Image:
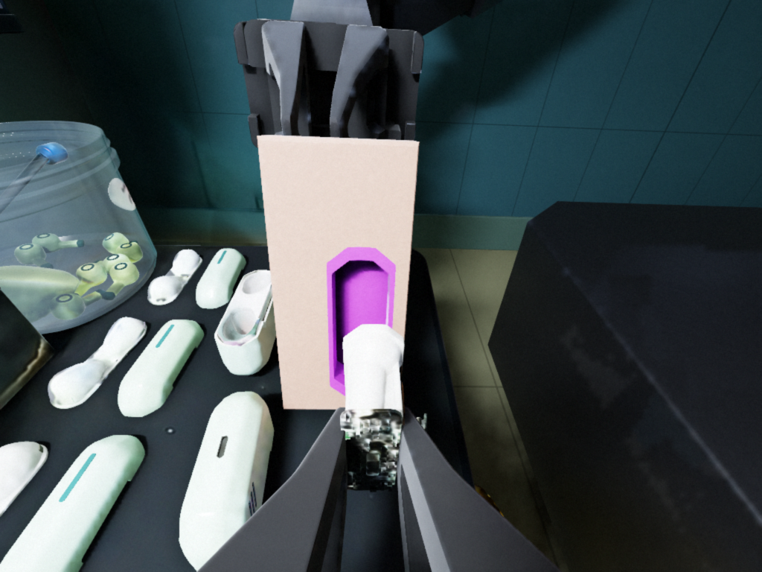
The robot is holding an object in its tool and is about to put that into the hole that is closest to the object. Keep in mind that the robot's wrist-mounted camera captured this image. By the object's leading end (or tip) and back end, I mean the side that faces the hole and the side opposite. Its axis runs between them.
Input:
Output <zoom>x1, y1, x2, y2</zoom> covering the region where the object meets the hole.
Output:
<zoom>190, 200, 510, 520</zoom>
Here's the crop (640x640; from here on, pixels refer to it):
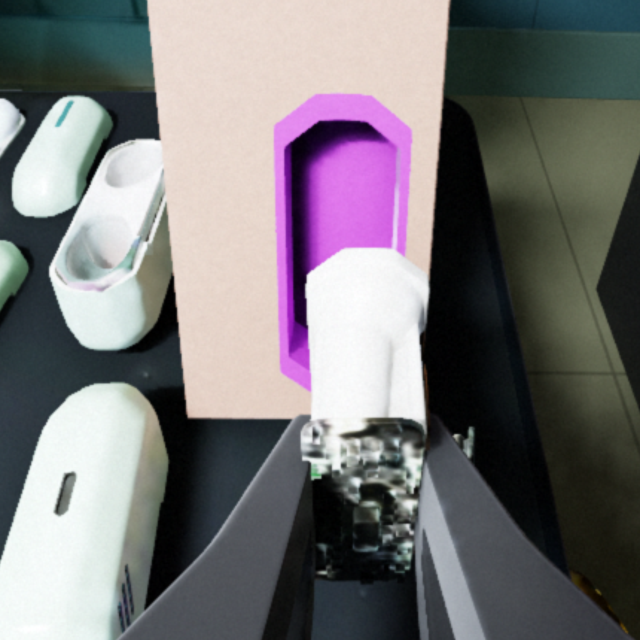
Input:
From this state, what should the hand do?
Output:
Tilt the object's back end 14° nearer to the camera, pivoting on its leading end. Shift the object 4.9 mm to the left. Then guide it straight in.
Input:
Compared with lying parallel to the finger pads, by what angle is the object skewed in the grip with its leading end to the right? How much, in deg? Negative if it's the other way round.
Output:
0
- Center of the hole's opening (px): (341, 260)
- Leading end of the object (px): (365, 369)
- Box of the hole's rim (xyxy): [284, 119, 400, 378]
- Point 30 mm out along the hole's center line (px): (336, 354)
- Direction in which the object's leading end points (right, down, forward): [-0.02, -0.62, 0.78]
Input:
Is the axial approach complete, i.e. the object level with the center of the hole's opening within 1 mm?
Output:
No
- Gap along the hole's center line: 33.2 mm
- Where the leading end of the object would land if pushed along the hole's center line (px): (364, 262)
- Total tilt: 14°
